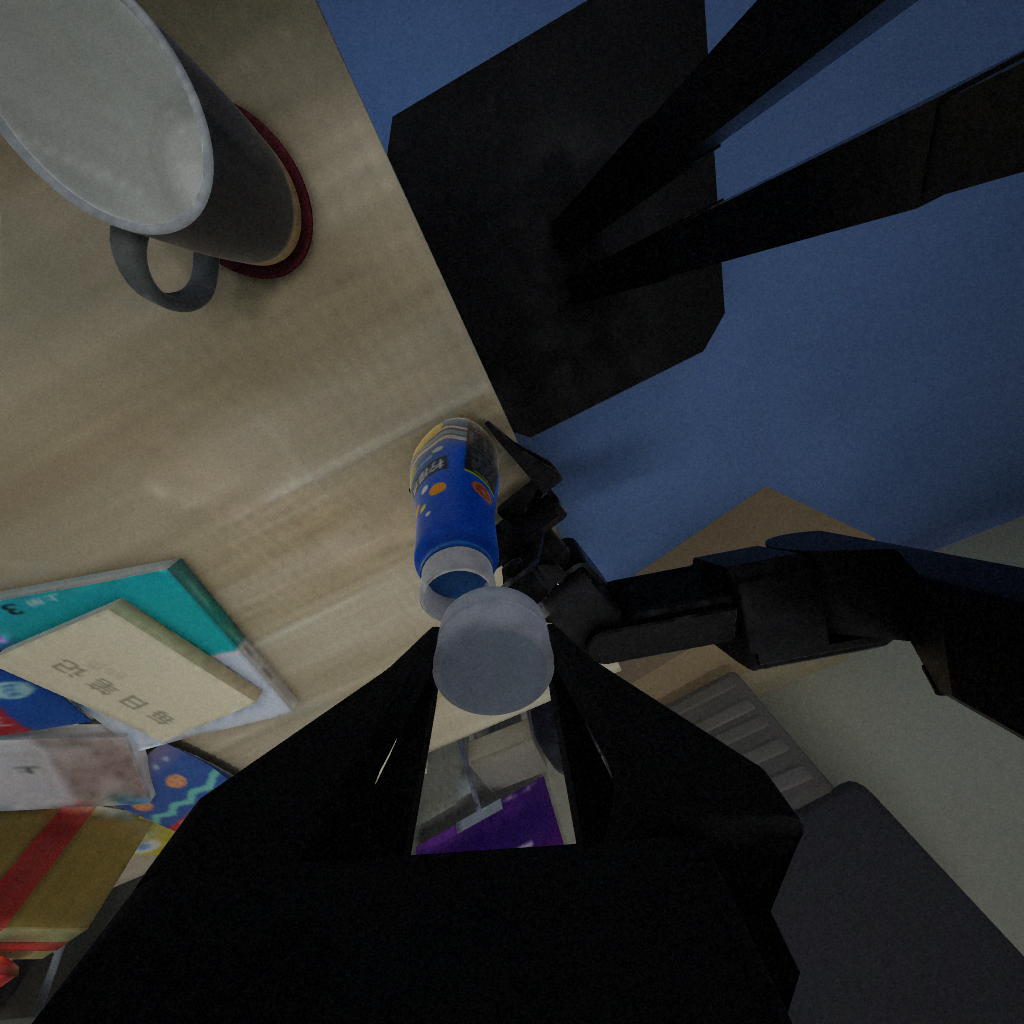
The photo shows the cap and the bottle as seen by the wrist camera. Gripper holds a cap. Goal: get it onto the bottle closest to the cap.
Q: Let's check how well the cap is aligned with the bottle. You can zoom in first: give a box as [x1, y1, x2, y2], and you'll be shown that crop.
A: [400, 440, 660, 700]
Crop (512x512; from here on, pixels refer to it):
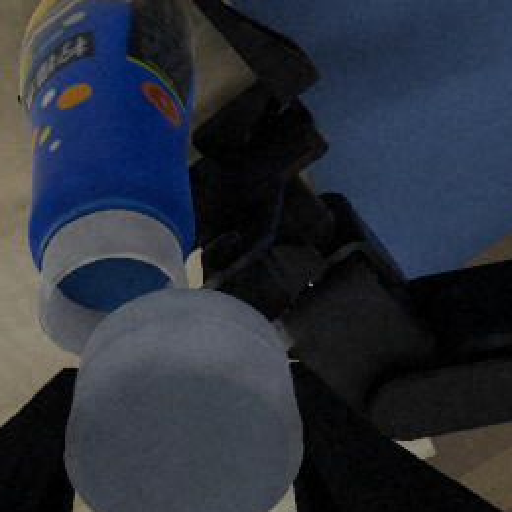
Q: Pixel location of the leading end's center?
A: (184, 376)
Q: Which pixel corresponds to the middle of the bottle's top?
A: (115, 309)
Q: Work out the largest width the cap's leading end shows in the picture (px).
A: 209
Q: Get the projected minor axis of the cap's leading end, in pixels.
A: 170
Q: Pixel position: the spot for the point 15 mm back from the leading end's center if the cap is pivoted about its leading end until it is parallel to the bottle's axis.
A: (194, 444)
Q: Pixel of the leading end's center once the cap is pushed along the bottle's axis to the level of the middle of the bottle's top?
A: (172, 292)
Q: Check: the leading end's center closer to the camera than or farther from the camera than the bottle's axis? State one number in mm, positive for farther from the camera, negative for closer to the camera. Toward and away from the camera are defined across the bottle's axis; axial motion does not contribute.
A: -3
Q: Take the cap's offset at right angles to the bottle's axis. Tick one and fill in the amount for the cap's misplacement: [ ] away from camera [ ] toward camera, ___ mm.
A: Toward camera, 3 mm
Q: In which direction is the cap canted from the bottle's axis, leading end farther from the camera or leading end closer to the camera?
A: Farther
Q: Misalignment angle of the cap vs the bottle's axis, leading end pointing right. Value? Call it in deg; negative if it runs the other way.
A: +6
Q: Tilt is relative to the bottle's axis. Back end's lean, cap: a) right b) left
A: b
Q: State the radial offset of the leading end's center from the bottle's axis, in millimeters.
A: 14
